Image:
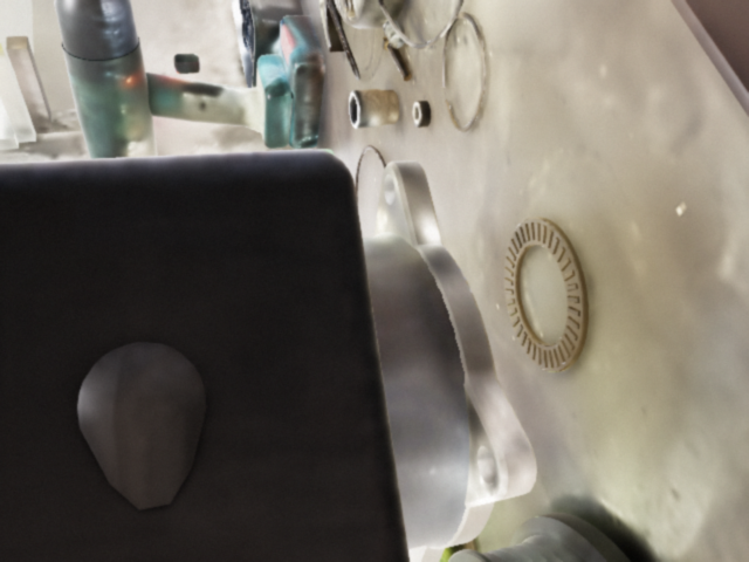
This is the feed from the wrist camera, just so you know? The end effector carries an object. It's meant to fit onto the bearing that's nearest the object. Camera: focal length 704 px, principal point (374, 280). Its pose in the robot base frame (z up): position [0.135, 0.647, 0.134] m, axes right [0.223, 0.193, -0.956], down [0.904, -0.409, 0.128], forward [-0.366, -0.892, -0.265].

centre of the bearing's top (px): (537, 295)
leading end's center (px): (424, 376)
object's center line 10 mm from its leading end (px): (400, 379)
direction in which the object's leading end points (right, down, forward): [0.94, -0.10, 0.32]
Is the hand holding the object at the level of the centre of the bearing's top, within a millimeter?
no
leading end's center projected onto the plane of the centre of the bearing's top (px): (556, 352)
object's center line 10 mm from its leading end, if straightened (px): (400, 380)
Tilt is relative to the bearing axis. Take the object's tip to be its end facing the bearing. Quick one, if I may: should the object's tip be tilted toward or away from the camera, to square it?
Toward
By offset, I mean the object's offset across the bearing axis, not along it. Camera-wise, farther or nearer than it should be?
Nearer
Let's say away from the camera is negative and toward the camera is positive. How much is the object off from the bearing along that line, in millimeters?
+6.8 mm
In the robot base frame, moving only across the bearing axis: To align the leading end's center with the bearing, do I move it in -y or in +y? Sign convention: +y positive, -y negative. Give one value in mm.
+0.5
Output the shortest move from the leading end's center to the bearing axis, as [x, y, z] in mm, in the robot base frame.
[-25.7, 0.5, 0.0]
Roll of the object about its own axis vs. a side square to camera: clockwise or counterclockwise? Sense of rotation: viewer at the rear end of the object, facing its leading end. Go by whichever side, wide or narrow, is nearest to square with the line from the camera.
counterclockwise
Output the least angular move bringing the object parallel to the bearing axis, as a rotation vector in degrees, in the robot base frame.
[4, 0, 0]
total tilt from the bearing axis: 3.6 degrees
